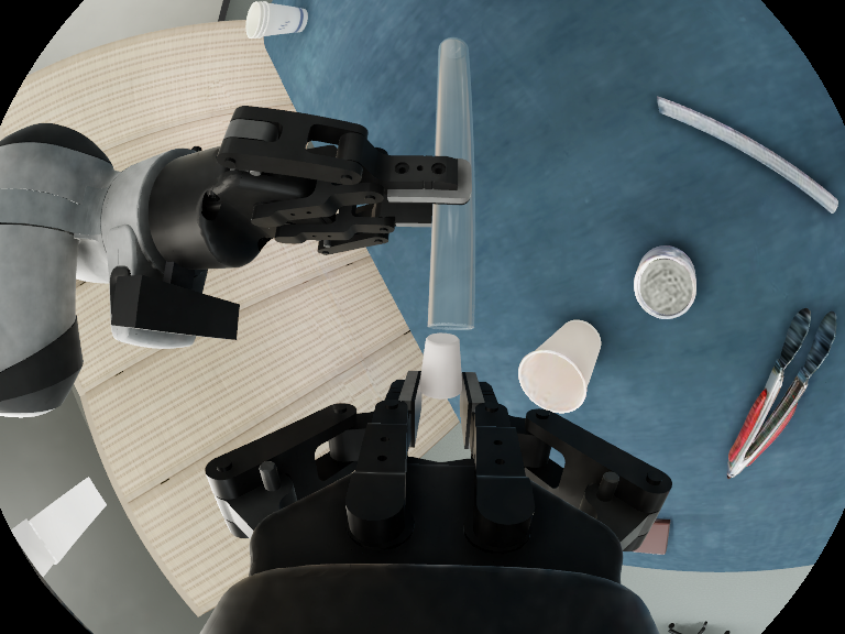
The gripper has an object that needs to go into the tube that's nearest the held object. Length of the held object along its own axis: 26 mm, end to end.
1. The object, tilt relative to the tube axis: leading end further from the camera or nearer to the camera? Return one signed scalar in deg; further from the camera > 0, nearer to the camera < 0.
-24
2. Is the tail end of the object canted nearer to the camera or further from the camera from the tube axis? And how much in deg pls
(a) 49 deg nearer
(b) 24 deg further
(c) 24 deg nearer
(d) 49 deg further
b
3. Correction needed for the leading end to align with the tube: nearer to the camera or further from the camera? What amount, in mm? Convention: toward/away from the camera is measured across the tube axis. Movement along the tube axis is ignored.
Unclear from this view: somewhere between 17.0 mm nearer and 6.0 mm further. I'd look again from closer, or from another side.
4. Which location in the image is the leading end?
(442,338)
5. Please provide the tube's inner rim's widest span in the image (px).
41 px
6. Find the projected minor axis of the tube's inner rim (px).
4 px
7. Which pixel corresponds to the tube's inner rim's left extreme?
(430,327)
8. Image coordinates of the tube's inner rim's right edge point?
(471,328)
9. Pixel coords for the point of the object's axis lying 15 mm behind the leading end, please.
(441,368)
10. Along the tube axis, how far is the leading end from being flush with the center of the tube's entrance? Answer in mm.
4.6 mm
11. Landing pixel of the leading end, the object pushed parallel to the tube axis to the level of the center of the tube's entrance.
(443,328)
